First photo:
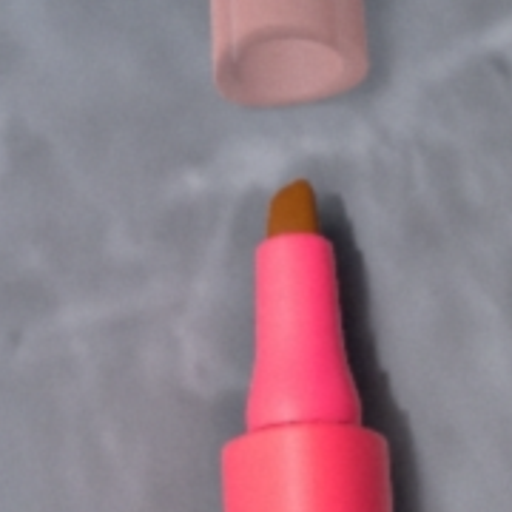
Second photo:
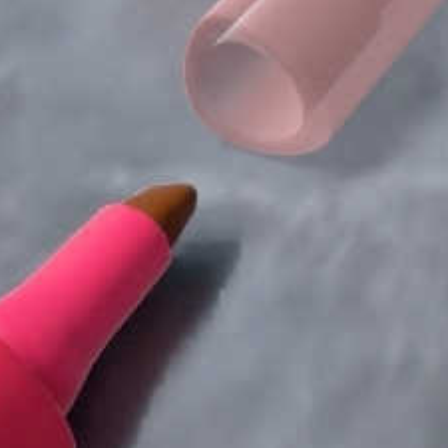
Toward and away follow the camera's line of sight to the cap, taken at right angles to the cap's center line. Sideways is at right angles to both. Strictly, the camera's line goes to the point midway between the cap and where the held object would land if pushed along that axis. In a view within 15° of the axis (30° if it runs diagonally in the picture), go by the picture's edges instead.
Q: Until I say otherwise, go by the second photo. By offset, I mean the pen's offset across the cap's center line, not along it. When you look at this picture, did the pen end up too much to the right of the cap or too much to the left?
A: right
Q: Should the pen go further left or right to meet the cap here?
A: left
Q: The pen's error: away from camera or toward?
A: Away from the camera.
